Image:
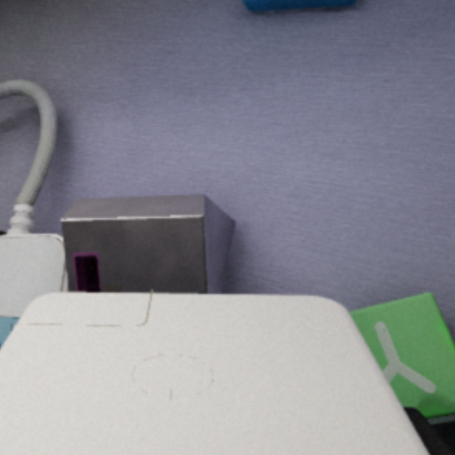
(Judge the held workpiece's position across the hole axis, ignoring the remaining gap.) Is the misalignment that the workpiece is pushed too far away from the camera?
No
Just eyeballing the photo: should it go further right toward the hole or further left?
It should go further left.
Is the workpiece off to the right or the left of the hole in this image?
The right
